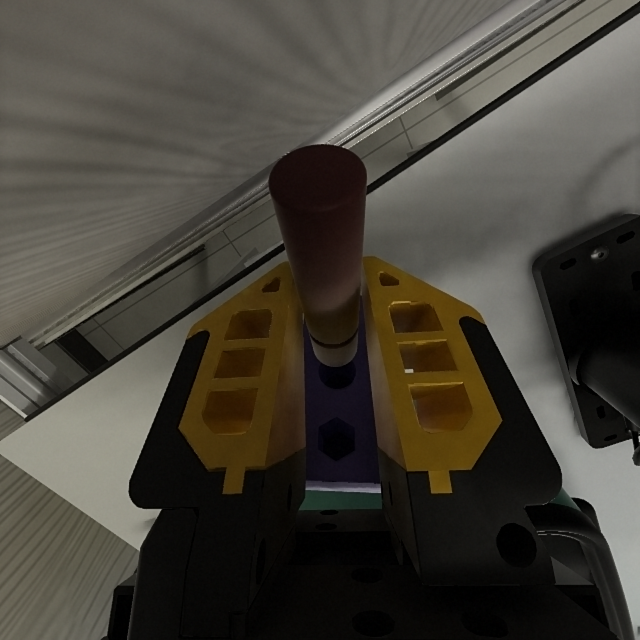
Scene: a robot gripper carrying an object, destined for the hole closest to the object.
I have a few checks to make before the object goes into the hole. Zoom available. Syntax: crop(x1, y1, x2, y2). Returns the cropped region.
crop(200, 220, 470, 490)
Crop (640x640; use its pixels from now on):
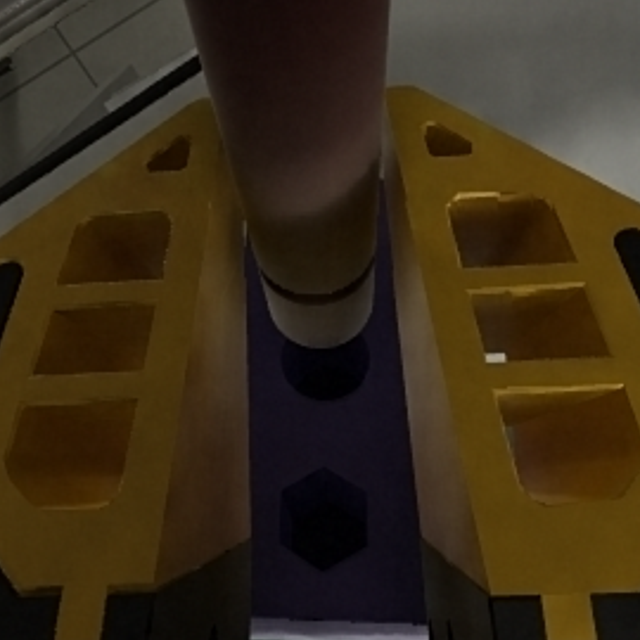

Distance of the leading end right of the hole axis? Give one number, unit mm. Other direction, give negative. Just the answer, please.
0.2

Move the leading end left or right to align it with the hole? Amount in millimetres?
0.2 mm left

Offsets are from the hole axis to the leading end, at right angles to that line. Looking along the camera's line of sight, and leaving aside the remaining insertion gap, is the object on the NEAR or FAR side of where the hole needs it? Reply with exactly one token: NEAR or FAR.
NEAR

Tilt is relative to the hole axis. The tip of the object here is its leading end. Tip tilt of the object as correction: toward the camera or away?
As correction, the tip should be tilted 6° toward the camera.

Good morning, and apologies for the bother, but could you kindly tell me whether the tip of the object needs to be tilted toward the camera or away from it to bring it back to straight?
Toward
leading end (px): (320, 300)
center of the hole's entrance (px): (325, 357)
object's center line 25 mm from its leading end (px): (314, 240)
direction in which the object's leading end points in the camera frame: [0.09, 0.46, 0.88]
